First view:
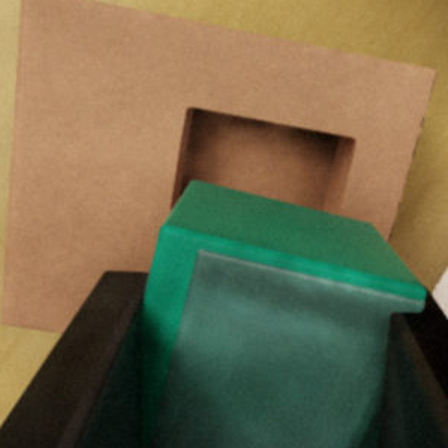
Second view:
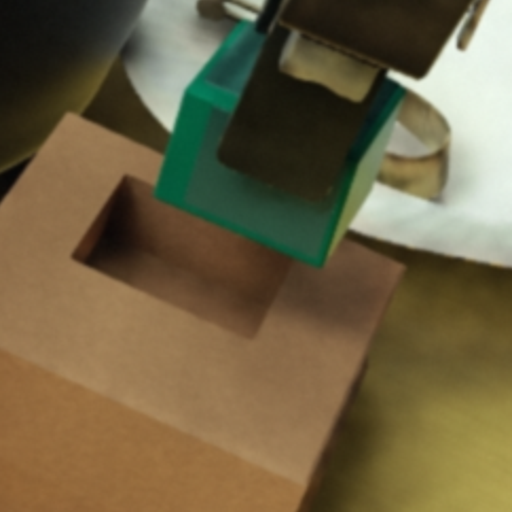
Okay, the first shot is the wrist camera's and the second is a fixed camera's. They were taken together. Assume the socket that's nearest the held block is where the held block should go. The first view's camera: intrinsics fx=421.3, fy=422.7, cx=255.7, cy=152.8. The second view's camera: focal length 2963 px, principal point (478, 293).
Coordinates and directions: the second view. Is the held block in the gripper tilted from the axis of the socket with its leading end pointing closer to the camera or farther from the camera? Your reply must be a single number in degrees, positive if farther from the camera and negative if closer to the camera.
1
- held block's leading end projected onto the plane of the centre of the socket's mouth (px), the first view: (257, 246)
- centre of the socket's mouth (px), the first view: (256, 206)
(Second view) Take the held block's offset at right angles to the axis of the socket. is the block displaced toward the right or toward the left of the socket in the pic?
toward the right
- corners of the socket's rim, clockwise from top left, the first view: (186, 106), (358, 138), (318, 296), (160, 270)
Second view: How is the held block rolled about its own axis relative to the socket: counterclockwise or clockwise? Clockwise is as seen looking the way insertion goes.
clockwise
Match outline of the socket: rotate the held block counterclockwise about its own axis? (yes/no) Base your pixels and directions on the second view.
yes
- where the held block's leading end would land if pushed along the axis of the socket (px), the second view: (232, 269)
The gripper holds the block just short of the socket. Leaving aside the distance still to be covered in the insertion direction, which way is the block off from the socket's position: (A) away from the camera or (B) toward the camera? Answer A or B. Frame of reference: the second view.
A
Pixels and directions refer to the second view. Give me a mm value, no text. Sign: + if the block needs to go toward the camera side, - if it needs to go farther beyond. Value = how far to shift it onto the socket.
1.3
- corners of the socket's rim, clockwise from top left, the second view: (126, 172), (299, 251), (252, 341), (68, 258)
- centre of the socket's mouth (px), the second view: (187, 254)
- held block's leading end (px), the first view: (259, 290)
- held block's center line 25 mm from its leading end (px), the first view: (261, 386)
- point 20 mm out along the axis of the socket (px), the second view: (220, 172)
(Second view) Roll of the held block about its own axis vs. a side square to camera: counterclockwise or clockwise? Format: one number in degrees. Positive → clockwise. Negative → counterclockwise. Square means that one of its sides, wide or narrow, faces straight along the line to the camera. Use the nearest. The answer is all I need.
9
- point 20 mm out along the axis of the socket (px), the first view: (258, 247)
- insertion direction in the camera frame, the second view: [-0.37, 0.78, 0.51]
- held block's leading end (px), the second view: (263, 195)
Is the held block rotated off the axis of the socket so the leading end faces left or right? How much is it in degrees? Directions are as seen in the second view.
right, 4 degrees
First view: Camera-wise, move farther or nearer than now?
Nearer
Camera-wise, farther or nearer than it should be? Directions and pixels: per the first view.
Farther
